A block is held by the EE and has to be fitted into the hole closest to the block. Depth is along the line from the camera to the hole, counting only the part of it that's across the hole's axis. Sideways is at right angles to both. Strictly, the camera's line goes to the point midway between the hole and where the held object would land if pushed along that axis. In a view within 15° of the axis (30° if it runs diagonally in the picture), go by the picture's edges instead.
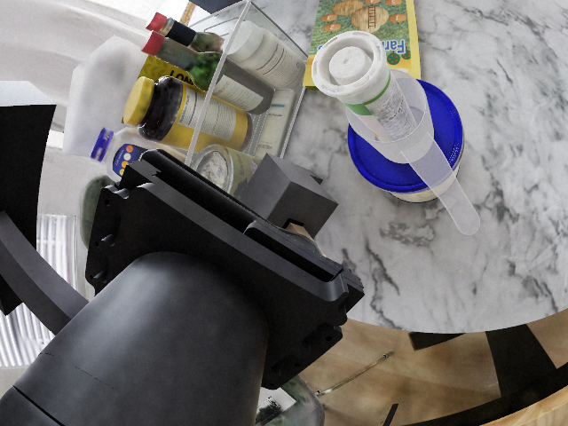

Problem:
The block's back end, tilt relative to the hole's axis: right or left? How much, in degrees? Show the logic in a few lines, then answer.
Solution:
Leading end at [288, 236]
10 mm back along its center line: [293, 245]
If it were straight, that would be at [292, 245]
The difference has a component of 0.5 px right
At about 1.33 px/mm, that's 0.5 / 1.33 = 0.4 mm
Its back end leans asin(0.4 / 10) = 2° that way, so its leading end points left
Answer: 2 degrees right
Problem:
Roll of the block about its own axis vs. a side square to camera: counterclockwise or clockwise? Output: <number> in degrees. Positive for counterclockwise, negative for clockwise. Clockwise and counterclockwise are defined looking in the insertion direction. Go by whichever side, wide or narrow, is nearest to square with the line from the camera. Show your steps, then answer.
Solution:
Across its leading end, its midline runs from [279, 248] to [296, 224]
Square to the camera, that would run from [274, 245] to [301, 228]
So it's rolled about 30° counterclockwise
Answer: +30
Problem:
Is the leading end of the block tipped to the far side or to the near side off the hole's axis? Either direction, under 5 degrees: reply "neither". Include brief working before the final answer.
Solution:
Leading end at [288, 236]
10 mm back along its center line: [293, 245]
If it were straight, that would be at [292, 245]
The difference has a component of 0.4 px to the far side
At about 0.9 px/mm, that's 0.4 / 0.9 = 0.4 mm
Its back end leans asin(0.4 / 10) = 2° that way, so its leading end points to the near side
Answer: neither
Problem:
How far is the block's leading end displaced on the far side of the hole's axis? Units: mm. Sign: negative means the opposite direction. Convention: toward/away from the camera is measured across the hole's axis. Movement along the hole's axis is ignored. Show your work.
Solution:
Leading end at [288, 236], hole at [287, 234]
Gap along the axis ≈ 1.5 mm
Pushed straight in, it lands at [287, 235]
Its miss has a component of 1.5 px to the far side
Scale that way ≈ 0.91 px/mm
Offset = 1.5 / 0.91 = 1.6 mm
Answer: +1.6
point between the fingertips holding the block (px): [297, 254]
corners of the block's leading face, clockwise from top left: [290, 222], [303, 226], [286, 250], [272, 246]
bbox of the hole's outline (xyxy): [270, 217, 304, 248]
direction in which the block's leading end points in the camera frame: [-0.40, -0.55, 0.73]
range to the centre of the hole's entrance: 19.5 cm
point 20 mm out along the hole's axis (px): [297, 250]
